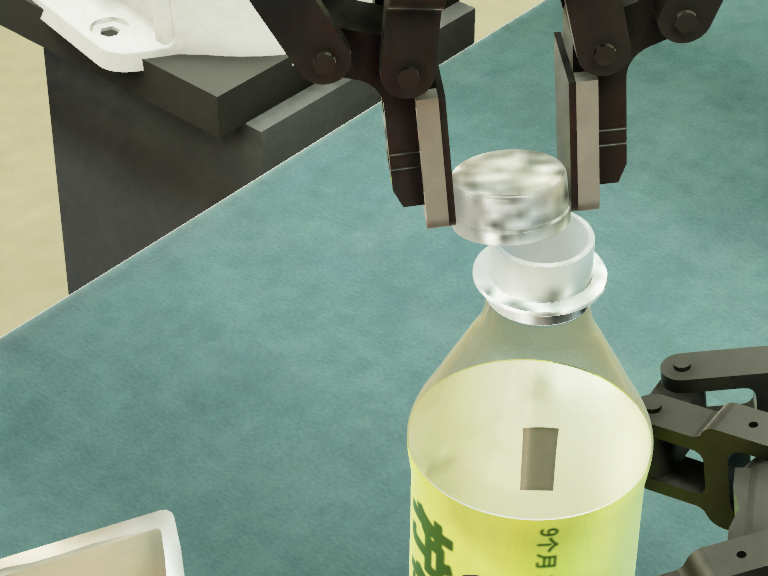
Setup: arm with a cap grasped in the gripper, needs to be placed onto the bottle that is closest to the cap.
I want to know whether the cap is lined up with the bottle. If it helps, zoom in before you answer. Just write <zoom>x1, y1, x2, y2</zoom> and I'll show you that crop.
<zoom>380, 40, 690, 350</zoom>
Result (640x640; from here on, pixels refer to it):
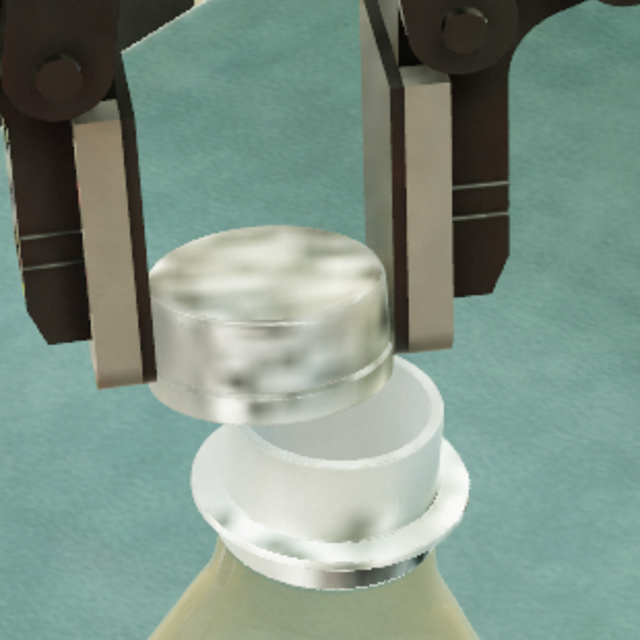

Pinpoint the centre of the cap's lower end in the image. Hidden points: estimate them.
(270, 371)

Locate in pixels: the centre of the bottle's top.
(335, 402)

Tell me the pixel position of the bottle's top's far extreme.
(337, 339)

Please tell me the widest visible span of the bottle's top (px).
218

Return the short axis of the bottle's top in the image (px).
125

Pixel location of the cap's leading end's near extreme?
(265, 426)

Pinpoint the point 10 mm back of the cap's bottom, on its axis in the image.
(265, 291)

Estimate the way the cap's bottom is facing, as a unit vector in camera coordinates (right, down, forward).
[0.08, 0.88, 0.46]

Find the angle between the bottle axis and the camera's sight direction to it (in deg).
55

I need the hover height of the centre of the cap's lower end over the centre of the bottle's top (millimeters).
4.8

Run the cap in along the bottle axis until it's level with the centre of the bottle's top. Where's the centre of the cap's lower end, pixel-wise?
(269, 406)

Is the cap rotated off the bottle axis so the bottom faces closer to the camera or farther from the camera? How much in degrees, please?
9° closer

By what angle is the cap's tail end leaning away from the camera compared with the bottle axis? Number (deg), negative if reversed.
+9

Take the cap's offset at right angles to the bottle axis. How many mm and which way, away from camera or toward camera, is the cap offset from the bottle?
1.3 mm toward the camera.

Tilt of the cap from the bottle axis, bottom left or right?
Right

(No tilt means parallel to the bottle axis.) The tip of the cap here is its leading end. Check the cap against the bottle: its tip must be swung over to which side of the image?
Left
